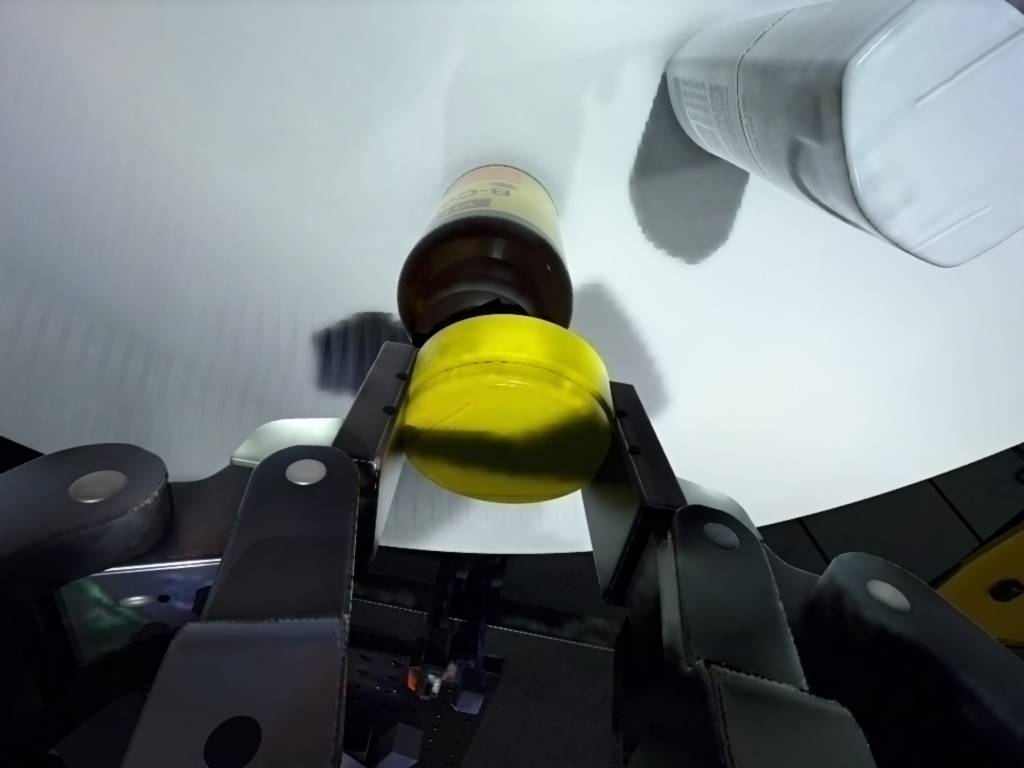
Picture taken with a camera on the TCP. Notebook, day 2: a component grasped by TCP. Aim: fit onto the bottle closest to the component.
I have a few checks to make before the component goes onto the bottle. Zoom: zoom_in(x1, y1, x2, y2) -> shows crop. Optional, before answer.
zoom_in(330, 220, 700, 590)
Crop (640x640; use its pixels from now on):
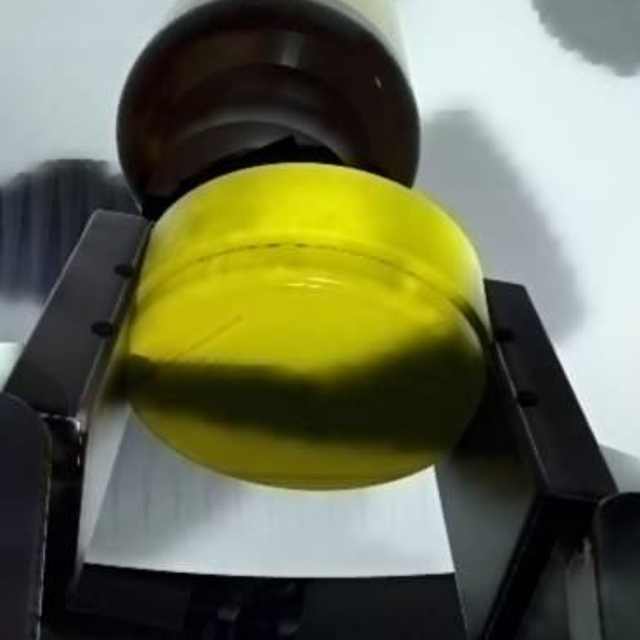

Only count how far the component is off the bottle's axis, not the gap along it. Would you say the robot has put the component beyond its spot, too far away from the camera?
No

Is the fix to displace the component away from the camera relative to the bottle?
Yes

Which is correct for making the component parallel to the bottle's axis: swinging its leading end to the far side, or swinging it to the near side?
Far side

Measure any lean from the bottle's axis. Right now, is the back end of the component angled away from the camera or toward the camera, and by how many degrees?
Away from the camera, 14 degrees

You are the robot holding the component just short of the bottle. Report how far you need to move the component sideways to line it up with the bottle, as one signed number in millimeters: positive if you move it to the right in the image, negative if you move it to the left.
-7.8 mm

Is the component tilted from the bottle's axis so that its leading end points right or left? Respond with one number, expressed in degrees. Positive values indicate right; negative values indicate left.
+1

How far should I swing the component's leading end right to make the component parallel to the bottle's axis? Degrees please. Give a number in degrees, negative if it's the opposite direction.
-1

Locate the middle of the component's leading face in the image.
(310, 296)

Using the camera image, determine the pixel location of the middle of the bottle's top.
(255, 228)

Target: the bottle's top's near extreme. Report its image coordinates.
(264, 120)

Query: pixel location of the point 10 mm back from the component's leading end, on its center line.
(304, 364)

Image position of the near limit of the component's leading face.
(329, 164)

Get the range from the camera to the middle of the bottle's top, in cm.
11.8 cm

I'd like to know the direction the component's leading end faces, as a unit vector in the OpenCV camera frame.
[0.07, -0.73, 0.68]

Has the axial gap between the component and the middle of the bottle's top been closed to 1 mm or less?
No

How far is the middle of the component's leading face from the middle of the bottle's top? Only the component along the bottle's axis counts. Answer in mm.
19.4 mm

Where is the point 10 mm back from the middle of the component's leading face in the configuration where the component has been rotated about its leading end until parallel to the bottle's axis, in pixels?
(308, 348)

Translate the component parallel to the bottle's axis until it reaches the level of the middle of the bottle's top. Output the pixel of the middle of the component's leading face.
(314, 216)
